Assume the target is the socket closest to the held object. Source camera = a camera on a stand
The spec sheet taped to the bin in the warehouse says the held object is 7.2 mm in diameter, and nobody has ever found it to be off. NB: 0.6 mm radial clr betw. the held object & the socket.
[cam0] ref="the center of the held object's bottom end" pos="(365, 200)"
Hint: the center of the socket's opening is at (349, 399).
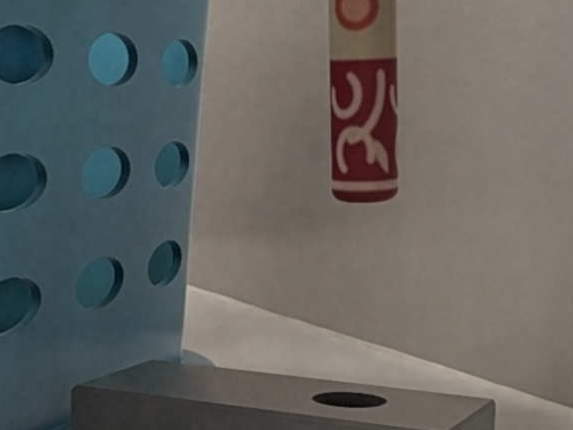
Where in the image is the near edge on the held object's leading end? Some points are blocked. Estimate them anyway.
(365, 204)
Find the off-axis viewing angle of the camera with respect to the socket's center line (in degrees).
77.9°
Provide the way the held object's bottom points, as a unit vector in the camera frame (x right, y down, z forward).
[0.04, 0.98, 0.18]
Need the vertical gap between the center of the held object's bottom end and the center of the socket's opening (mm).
23 mm
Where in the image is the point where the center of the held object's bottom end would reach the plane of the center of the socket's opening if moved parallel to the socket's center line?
(357, 403)
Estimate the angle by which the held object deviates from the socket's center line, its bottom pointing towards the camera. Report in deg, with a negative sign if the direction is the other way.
-2.8
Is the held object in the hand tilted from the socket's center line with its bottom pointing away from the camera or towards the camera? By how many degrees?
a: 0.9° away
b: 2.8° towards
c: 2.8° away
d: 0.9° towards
c
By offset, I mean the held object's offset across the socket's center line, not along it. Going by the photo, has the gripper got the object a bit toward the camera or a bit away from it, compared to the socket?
A bit toward the camera, 2 mm.
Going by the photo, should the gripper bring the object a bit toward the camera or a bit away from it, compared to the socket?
A bit away from the camera, 2 mm.
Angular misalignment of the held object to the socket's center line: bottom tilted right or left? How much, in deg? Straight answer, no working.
Right, 2.9°
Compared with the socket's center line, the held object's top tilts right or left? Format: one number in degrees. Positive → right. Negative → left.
-2.9
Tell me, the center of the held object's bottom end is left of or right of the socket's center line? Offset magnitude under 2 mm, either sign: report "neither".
neither
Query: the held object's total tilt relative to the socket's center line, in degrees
4.0°
